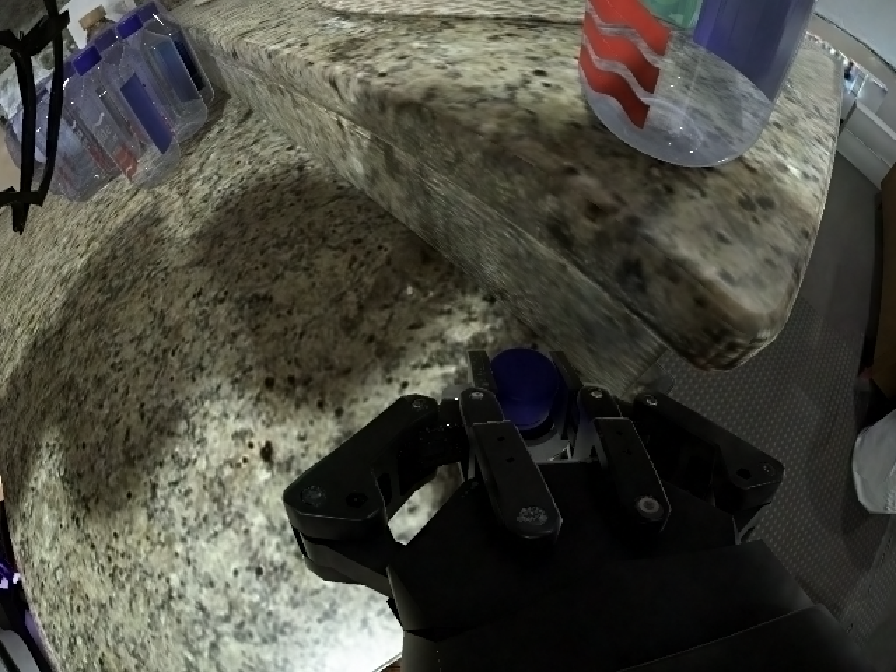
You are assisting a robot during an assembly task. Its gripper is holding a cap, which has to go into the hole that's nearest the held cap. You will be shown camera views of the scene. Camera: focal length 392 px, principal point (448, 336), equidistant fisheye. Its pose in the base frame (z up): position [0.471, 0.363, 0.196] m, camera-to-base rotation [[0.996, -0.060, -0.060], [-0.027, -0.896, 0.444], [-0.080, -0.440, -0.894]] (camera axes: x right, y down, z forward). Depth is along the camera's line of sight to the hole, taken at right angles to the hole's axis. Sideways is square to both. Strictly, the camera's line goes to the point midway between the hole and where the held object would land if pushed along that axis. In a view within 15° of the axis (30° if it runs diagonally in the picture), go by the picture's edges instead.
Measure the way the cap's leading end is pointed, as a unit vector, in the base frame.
[-0.09, -0.32, -0.94]
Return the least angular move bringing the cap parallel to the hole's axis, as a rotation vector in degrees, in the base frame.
[18, -5, 0]
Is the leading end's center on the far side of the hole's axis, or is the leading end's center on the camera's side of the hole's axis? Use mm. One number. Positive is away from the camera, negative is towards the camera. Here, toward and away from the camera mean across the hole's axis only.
-3.9
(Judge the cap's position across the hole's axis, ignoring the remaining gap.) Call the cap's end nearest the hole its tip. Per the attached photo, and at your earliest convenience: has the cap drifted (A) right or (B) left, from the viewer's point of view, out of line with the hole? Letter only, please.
B
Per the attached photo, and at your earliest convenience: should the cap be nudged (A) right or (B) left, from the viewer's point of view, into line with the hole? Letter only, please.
A
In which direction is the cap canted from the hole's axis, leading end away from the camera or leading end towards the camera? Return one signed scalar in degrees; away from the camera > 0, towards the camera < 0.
-19
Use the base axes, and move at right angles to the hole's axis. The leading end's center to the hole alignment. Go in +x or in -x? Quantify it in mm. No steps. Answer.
6.5 mm +x
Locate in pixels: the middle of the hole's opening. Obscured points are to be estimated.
(527, 408)
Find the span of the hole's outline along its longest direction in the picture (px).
64
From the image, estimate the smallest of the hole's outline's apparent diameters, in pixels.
61
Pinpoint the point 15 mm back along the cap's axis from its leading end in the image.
(522, 379)
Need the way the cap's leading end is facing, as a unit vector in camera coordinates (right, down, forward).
[0.00, 0.70, 0.71]
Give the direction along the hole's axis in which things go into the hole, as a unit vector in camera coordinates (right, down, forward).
[0.08, 0.44, 0.89]
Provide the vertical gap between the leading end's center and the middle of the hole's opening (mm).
17.8
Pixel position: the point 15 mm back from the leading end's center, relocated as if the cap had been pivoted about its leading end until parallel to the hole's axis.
(520, 390)
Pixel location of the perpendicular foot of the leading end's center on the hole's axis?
(531, 397)
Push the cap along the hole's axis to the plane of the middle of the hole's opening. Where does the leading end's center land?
(513, 412)
